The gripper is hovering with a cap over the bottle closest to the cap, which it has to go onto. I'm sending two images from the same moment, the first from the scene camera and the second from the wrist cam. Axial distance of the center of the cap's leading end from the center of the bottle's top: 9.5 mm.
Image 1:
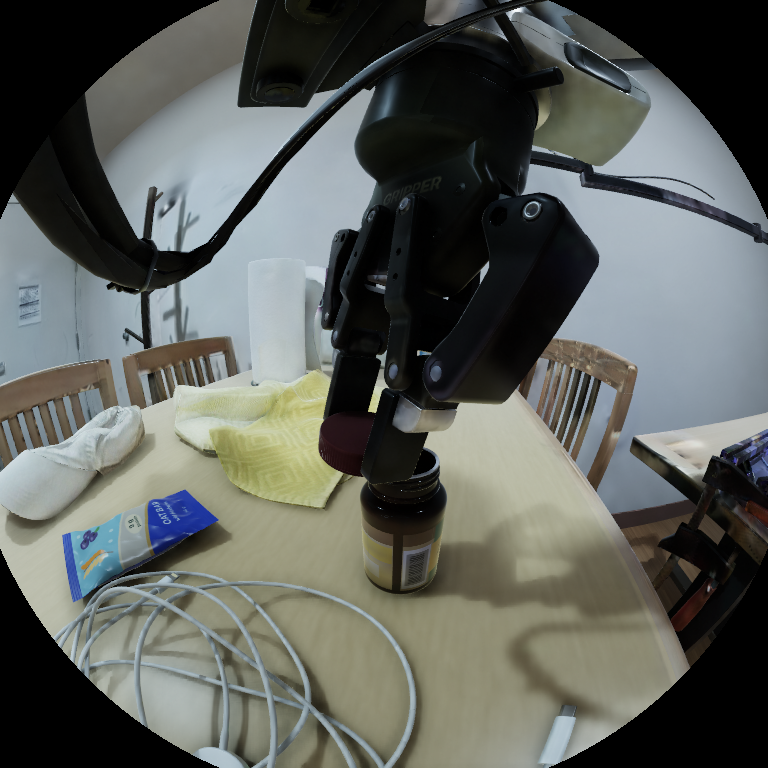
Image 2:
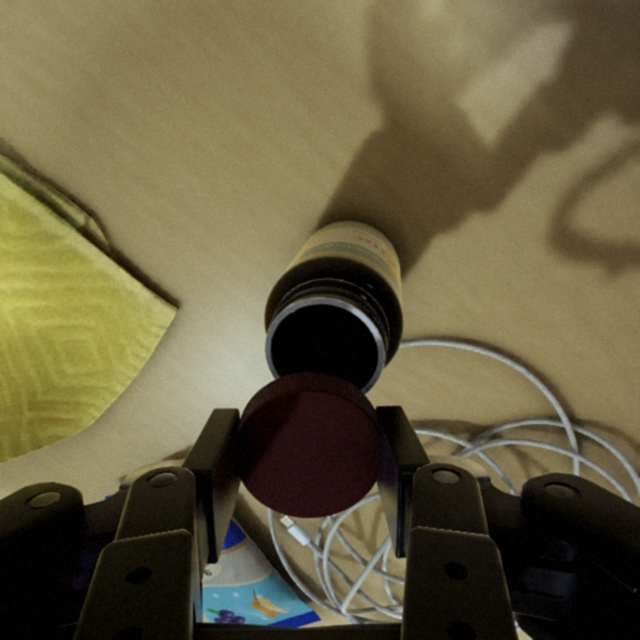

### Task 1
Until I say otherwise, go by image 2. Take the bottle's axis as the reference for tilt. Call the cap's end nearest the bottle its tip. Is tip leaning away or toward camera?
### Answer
away

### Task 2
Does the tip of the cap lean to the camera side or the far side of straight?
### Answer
It leans to the far side, by 6°.

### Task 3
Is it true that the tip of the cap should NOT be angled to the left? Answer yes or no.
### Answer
yes

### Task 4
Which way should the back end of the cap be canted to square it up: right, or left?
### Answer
It should be canted left.

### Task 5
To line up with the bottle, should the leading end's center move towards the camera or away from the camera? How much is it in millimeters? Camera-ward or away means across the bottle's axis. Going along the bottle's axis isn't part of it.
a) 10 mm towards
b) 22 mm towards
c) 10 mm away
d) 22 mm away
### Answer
b

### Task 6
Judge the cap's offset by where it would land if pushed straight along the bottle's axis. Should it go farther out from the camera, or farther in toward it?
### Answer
Farther in toward the camera, 22 mm.
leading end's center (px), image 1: [362, 449]
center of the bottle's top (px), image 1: [404, 459]
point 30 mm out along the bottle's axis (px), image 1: [406, 402]
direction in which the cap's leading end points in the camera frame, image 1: [-0.13, 0.93, 0.33]
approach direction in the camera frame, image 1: [0.00, 0.97, 0.24]
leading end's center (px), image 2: [309, 436]
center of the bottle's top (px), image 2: [323, 355]
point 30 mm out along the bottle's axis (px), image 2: [305, 414]
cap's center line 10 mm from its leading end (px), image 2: [309, 457]
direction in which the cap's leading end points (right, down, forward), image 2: [-0.01, -0.32, 0.95]
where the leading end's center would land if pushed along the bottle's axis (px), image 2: [314, 417]
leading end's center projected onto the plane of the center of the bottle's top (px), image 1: [363, 467]
